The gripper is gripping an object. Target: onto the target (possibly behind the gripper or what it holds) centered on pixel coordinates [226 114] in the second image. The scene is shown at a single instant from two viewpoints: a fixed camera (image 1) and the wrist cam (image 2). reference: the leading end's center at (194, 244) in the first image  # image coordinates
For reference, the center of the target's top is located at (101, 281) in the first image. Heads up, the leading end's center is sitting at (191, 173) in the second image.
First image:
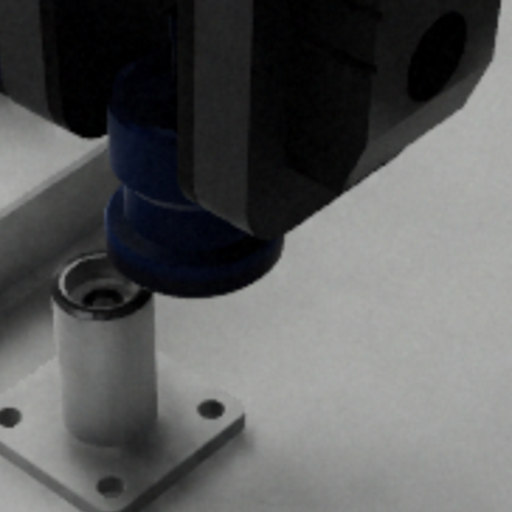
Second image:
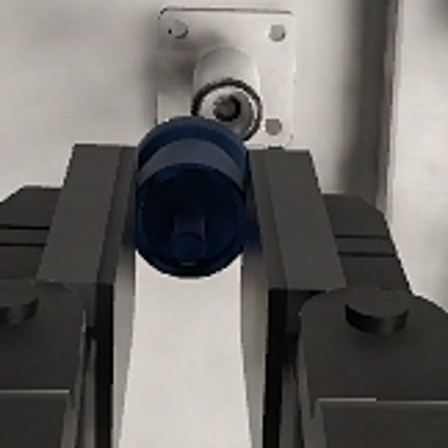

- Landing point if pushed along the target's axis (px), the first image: (194, 261)

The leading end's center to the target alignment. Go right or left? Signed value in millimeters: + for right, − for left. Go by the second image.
4.1

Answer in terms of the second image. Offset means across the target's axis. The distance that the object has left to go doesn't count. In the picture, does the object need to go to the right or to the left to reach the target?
It needs to go to the right.
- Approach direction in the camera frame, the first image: [0.04, 0.69, 0.72]
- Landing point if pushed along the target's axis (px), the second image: (191, 168)
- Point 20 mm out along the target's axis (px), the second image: (229, 172)
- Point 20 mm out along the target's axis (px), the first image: (89, 72)
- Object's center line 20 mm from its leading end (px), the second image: (188, 242)

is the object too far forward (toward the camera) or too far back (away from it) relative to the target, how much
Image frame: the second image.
too far back, 6.7 mm

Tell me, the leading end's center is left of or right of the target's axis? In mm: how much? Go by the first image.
Right, 7.6 mm

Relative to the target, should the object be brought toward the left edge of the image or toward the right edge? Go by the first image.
It should be brought toward the left edge.
